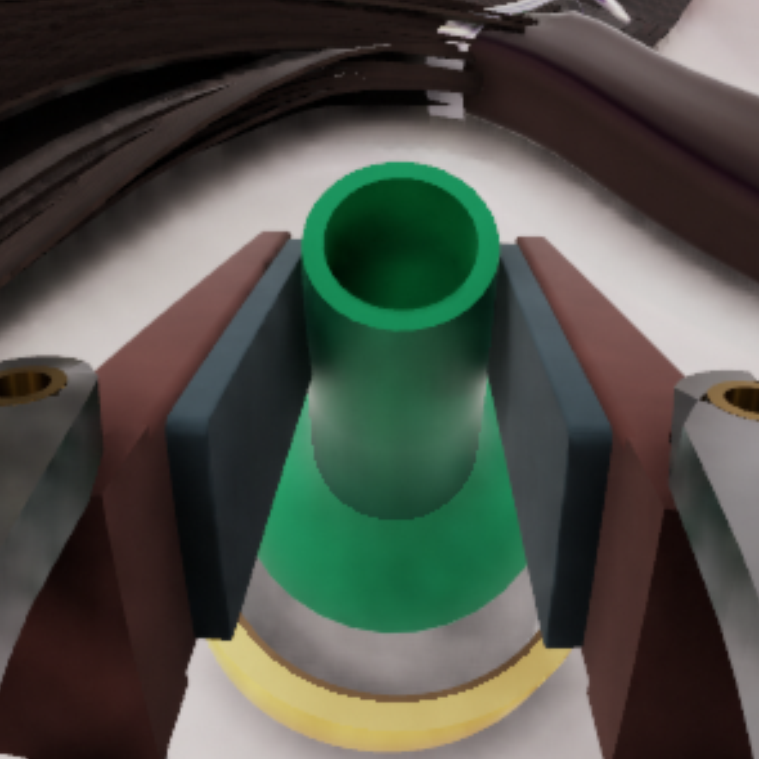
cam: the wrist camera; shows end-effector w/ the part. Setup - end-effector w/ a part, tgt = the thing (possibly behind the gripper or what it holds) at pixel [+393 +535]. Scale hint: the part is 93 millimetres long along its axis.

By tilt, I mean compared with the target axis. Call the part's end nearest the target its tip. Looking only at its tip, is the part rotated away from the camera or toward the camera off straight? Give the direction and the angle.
Away from the camera, 17°
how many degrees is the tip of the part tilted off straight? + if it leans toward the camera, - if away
-17°
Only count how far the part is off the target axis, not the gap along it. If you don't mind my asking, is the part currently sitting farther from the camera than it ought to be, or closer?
farther
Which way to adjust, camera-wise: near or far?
Near.
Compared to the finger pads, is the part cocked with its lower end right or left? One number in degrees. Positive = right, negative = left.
-1
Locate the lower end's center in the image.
x=394, y=474
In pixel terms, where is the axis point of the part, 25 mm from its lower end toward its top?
x=396, y=439
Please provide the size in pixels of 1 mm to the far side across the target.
3.8
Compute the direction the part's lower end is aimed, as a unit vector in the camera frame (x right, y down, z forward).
[-0.07, 0.41, 0.91]
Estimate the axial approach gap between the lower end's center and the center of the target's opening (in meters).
0.0159
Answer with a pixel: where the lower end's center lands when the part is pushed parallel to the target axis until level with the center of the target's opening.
x=392, y=510
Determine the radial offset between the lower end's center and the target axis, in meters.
0.0065
